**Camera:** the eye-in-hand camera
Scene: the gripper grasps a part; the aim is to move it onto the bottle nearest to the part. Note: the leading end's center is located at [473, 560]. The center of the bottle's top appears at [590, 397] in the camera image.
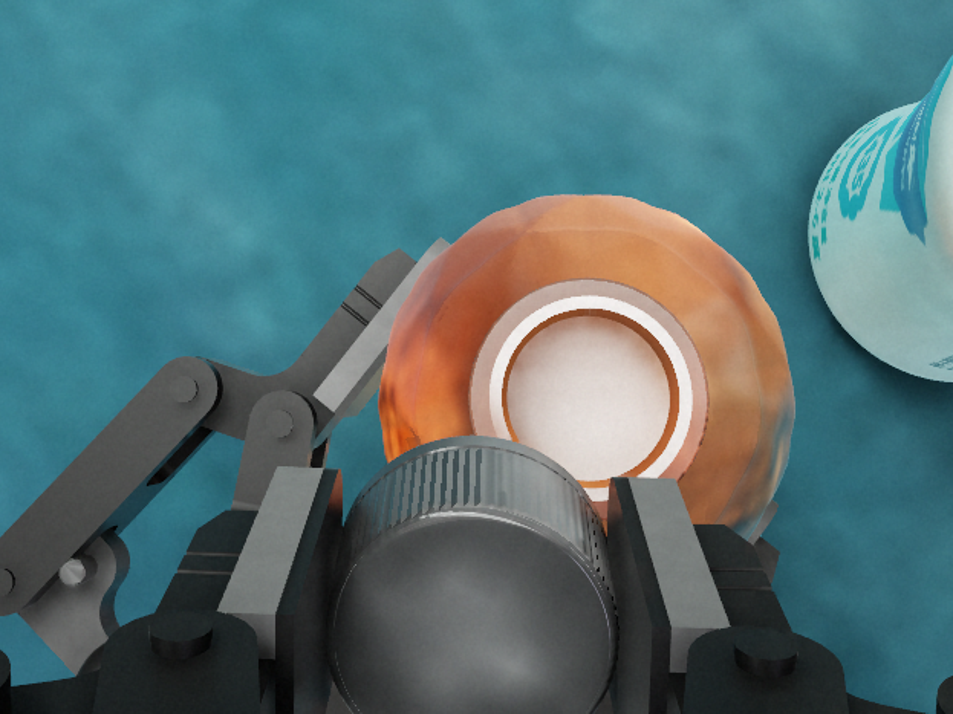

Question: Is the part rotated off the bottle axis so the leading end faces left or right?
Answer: Left

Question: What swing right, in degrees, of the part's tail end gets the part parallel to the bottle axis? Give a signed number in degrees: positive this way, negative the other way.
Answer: -2

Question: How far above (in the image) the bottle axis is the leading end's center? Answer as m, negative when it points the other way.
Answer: -0.0178

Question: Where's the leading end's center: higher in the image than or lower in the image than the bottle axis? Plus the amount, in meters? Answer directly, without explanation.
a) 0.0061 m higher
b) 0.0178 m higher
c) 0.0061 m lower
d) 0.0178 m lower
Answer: d

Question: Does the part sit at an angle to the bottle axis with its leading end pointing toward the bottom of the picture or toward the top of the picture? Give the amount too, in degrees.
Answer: 22° up

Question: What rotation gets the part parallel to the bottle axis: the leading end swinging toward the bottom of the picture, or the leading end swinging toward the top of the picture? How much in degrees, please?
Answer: 22° down

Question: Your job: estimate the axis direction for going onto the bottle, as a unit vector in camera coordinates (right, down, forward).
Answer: [0.07, 0.18, 0.98]

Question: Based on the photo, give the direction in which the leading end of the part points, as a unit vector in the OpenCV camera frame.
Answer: [0.02, -0.21, 0.98]

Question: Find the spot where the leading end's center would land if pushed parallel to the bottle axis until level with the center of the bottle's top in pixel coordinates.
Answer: [481, 545]

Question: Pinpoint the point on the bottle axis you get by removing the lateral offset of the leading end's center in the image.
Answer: [593, 397]
